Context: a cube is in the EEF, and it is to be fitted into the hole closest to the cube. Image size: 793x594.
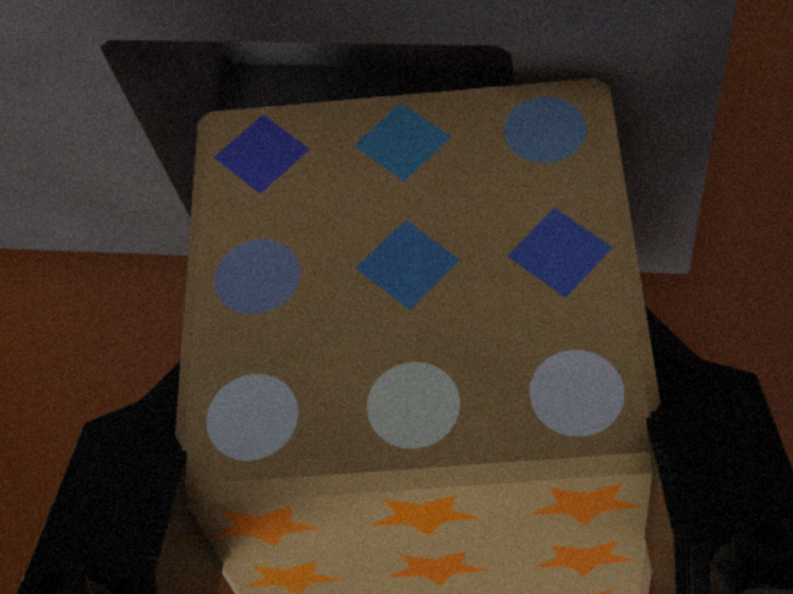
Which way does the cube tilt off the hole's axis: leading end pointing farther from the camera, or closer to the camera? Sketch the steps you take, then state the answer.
If it were straight, the cube would be seen about 63° from end-on
It's seen about 56° from end-on
Its tail end leans 63 - 56 = 7° closer to the camera, so its leading end points farther from the camera
Final answer: Farther

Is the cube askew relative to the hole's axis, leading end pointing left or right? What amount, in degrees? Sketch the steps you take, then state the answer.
Leading end at [418, 199]
50 mm back along its center line: [435, 542]
If it were straight, that would be at [384, 553]
The difference has a component of 46.6 px right
At about 8.11 px/mm, that's 46.6 / 8.11 = 5.7 mm
Its tail end leans asin(5.7 / 50) = 7° that way, so its leading end points left
Final answer: 7° left

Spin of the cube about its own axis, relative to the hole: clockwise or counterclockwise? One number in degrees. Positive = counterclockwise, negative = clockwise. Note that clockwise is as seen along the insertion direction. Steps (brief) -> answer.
Across its leading end, its midline runs from [237, 214] to [603, 184]
Matched to the hole, that would run from [237, 215] to [603, 183]
So it's rolled about 0°
Final answer: 0

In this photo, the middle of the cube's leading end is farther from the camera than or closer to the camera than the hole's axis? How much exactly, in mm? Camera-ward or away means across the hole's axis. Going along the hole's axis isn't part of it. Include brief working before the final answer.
Leading end at [418, 199], hole at [331, 148]
Gap along the axis ≈ 5.5 mm
Pushed straight in, it lands at [421, 166]
Its miss has a component of 7.6 px farther from the camera
Scale that way ≈ 3.33 px/mm
Offset = 7.6 / 3.33 = 2.3 mm
Final answer: 2.3 mm farther
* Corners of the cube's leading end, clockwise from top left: [196, 104], [607, 68], [599, 277], [269, 303]
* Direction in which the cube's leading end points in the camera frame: [-0.03, -0.80, 0.60]
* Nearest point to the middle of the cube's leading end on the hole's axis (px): [326, 181]
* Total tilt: 9°
